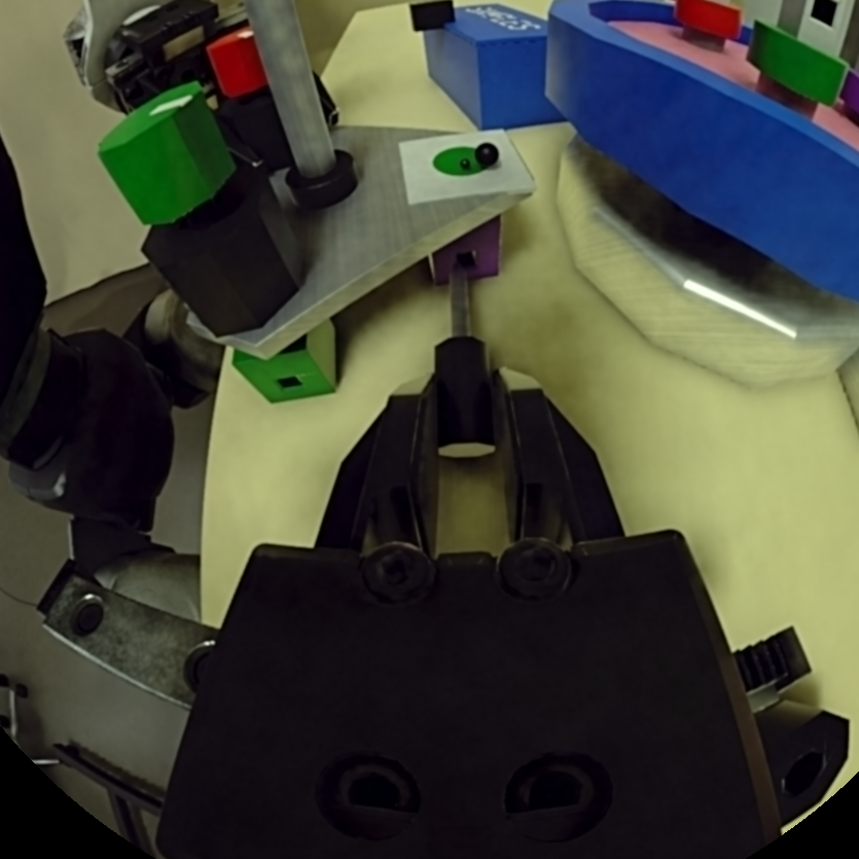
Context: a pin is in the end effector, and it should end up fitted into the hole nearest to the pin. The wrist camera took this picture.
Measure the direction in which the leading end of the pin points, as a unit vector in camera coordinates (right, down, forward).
[-0.03, -0.89, 0.45]
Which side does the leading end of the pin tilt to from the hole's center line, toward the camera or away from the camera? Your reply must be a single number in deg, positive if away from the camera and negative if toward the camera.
-3
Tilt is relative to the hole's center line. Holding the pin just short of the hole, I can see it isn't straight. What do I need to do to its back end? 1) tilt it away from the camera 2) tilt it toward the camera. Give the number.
2
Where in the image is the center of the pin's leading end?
(457, 263)
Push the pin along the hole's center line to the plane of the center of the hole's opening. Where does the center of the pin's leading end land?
(455, 255)
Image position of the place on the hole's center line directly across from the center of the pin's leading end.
(468, 269)
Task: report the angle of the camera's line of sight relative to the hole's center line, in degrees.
46 degrees
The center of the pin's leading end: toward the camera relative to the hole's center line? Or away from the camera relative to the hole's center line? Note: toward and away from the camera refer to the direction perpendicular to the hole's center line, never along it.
toward
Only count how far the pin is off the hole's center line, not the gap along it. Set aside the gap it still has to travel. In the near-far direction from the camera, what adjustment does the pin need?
Move it farther from the camera.
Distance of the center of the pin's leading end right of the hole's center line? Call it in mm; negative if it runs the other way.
-3.0
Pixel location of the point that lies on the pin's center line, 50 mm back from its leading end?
(464, 423)
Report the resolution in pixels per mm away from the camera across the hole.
2.2
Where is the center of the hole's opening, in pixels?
(466, 260)
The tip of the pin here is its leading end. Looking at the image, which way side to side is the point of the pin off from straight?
Right
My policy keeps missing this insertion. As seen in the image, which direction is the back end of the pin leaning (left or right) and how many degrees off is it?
Left, 8 degrees
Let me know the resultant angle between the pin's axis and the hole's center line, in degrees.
9 degrees
